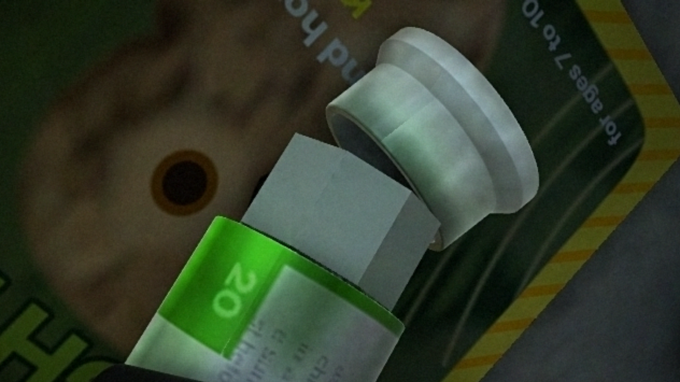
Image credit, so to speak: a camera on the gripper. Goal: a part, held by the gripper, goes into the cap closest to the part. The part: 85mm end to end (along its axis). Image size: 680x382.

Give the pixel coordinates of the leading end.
(362, 182)

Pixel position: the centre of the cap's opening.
(382, 179)

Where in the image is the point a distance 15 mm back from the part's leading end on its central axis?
(305, 279)

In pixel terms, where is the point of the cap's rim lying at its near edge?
(397, 167)

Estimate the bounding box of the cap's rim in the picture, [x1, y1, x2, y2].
[331, 113, 435, 243]

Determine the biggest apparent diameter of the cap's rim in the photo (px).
164 px

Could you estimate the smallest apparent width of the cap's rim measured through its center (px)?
35 px

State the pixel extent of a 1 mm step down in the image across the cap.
6.4

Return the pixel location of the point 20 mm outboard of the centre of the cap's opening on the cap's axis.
(280, 258)

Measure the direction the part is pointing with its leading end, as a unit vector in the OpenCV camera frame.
[0.50, -0.84, 0.19]

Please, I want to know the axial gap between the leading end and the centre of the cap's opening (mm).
6.1 mm

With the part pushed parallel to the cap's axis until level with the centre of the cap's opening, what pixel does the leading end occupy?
(397, 155)

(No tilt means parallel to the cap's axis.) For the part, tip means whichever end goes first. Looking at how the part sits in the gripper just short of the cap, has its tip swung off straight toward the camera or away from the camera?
Its tip has swung 2° away from the camera.

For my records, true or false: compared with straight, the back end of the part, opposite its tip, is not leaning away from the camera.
True

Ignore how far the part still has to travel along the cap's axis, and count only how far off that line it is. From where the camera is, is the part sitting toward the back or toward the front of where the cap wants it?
front

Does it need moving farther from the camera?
Yes.

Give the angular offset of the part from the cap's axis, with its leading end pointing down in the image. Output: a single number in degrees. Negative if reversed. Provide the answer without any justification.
-21

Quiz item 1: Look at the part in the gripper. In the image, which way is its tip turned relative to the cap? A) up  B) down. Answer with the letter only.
A
